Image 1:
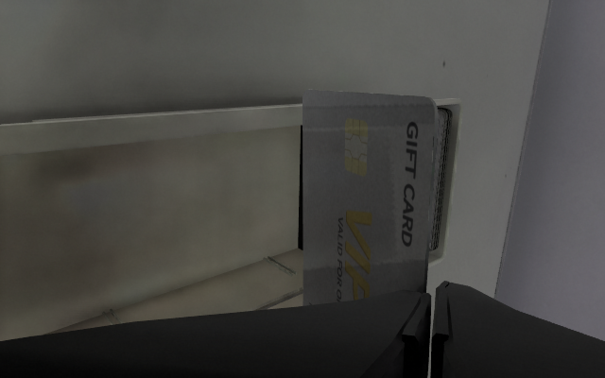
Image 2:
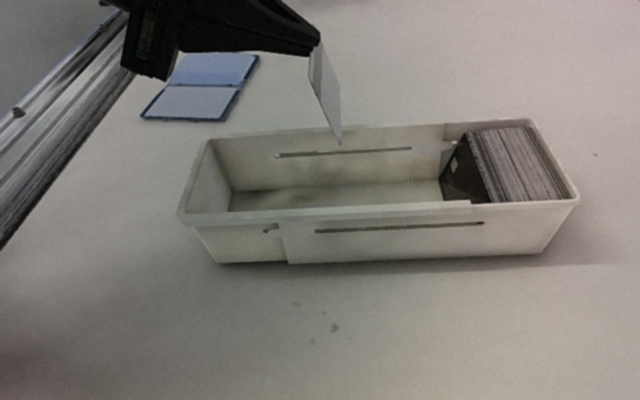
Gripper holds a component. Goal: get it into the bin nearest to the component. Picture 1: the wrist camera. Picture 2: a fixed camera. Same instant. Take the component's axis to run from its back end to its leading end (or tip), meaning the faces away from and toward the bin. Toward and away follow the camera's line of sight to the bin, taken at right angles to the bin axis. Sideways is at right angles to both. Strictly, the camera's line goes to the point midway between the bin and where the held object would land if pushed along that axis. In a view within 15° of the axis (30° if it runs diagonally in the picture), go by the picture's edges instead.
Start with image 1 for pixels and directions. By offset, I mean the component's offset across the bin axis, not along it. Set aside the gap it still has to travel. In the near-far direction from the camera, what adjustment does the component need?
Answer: Move it farther from the camera.

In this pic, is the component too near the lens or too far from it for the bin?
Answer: Too near

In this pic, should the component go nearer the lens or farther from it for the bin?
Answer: Farther

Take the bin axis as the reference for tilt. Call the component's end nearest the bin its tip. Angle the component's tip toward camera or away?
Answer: toward

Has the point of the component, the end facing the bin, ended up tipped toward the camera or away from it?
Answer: Away from it

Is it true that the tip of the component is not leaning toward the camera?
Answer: Yes

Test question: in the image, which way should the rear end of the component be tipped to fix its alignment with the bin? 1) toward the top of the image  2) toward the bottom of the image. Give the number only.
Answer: 1

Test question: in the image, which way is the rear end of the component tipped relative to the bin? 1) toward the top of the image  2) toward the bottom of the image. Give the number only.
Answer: 2

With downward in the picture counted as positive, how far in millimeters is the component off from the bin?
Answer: -4.0 mm
